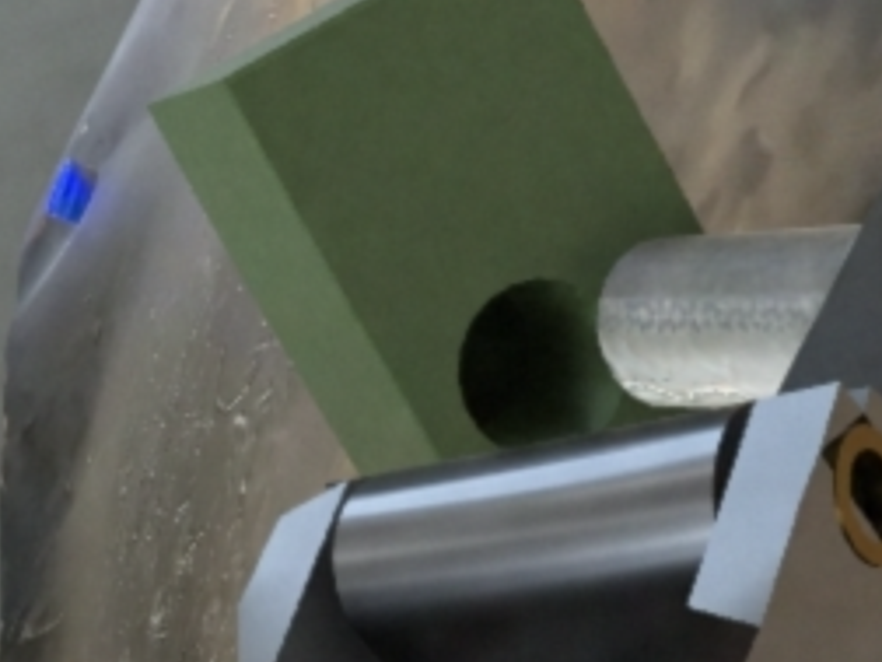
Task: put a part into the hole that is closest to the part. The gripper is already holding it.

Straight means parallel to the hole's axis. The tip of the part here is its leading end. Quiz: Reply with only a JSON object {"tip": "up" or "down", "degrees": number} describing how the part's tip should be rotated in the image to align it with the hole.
{"tip": "up", "degrees": 5}
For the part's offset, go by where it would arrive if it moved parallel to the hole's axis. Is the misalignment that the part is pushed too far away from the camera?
Yes
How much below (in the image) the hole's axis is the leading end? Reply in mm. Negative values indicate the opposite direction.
-6.6
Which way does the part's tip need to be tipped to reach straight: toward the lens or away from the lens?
Away from the lens, by 16°.
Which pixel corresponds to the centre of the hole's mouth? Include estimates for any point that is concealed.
(543, 369)
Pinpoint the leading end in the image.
(658, 322)
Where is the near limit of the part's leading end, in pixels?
(593, 310)
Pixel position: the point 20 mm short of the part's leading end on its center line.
(795, 319)
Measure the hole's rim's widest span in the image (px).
181 px
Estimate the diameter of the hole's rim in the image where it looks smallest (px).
166 px
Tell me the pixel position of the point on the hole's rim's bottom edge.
(531, 459)
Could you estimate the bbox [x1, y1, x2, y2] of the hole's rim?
[458, 278, 625, 459]
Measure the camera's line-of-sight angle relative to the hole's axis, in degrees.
23°
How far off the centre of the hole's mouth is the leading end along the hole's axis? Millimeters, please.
3.7 mm
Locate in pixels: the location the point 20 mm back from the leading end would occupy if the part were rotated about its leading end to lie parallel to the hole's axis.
(750, 330)
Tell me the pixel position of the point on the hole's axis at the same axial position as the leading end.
(557, 371)
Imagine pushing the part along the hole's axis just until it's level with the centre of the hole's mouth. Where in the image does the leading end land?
(642, 320)
